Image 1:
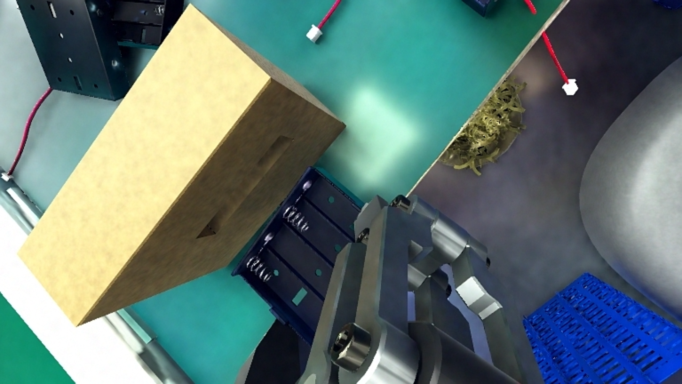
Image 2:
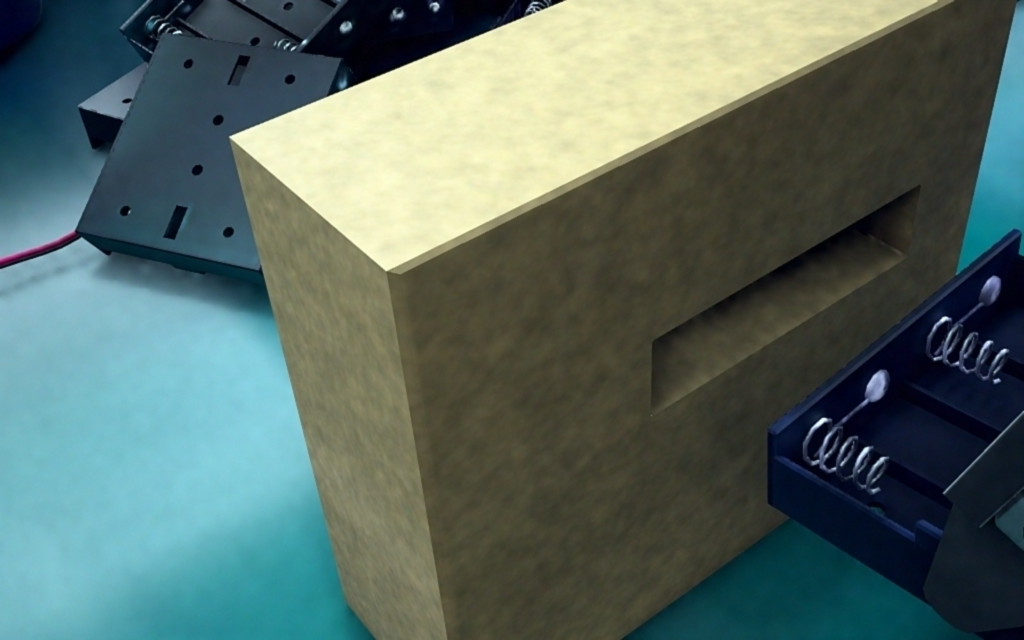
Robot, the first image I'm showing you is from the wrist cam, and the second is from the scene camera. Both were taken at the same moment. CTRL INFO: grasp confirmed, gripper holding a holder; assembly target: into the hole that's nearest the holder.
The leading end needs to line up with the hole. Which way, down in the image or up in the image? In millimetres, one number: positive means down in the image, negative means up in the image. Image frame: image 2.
0.3
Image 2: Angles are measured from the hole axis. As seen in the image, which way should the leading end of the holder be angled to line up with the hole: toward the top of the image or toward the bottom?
top
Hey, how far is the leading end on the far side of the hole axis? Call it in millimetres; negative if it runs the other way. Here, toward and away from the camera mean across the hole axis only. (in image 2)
-0.4
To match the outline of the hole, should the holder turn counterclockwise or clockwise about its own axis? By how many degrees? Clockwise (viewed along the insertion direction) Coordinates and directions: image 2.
clockwise, 2°
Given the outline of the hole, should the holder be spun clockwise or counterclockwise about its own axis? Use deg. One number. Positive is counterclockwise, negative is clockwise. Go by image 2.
-2
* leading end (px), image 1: (275, 219)
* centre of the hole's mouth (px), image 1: (245, 188)
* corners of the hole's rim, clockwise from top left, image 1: (280, 134), (294, 139), (215, 234), (195, 239)
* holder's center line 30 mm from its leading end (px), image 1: (323, 264)
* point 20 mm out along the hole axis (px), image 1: (274, 218)
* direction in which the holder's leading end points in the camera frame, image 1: [-0.74, -0.63, 0.25]
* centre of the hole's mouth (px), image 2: (791, 295)
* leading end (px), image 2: (892, 356)
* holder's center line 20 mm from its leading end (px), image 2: (1010, 414)
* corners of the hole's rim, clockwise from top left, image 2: (652, 341), (921, 183), (907, 257), (650, 417)
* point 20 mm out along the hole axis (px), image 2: (887, 355)
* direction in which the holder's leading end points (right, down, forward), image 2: [-0.65, -0.40, 0.65]
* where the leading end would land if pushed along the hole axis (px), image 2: (791, 293)
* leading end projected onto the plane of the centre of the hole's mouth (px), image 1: (244, 188)
